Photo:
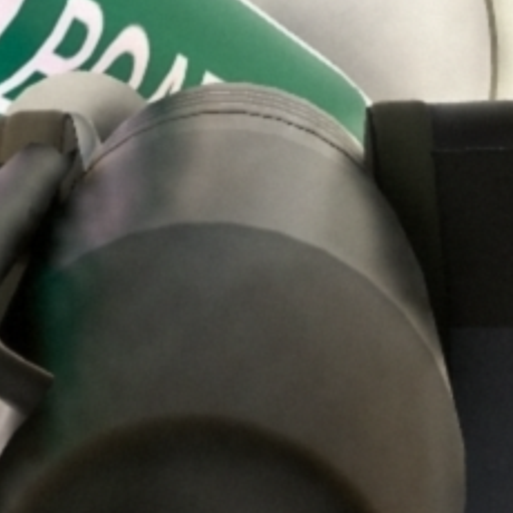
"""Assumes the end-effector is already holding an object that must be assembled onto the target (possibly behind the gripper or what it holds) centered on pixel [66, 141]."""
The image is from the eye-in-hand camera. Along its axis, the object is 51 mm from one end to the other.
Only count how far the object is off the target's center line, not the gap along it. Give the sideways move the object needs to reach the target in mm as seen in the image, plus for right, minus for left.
-8.5 mm
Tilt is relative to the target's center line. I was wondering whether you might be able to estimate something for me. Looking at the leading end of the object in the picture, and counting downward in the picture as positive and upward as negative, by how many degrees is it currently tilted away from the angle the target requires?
+2°
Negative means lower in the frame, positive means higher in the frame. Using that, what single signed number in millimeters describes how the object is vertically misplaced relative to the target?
-1.2 mm
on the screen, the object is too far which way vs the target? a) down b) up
a
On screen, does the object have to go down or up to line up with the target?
Up
